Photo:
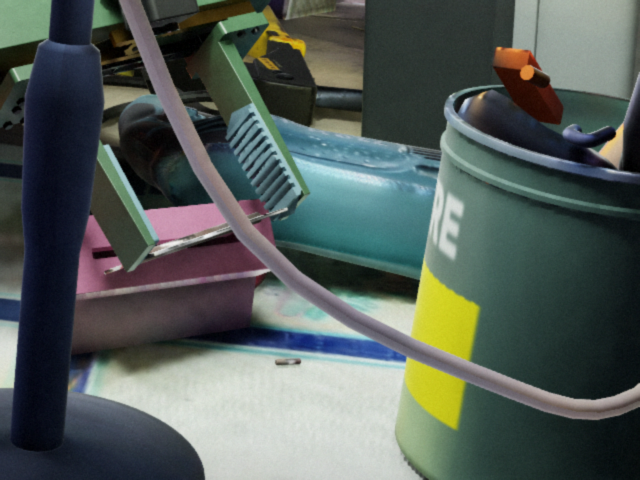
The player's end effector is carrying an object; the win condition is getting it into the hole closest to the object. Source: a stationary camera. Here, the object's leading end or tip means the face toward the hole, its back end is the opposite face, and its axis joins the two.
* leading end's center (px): [172, 250]
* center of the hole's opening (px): [169, 245]
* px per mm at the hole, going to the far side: 2.0
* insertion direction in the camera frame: [-0.56, 0.21, 0.80]
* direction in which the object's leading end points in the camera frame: [-0.56, 0.20, 0.80]
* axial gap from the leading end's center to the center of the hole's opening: 1 mm
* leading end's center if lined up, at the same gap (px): [170, 244]
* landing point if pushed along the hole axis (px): [171, 250]
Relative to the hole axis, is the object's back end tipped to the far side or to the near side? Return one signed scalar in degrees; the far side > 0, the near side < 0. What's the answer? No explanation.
0
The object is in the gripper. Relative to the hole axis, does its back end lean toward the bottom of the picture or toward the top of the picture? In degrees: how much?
1° down
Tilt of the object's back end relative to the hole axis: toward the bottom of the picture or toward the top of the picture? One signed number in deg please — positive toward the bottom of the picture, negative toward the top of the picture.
1
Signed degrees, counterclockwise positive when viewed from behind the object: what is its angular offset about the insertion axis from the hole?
+10
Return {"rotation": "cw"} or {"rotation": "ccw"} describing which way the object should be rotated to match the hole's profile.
{"rotation": "cw"}
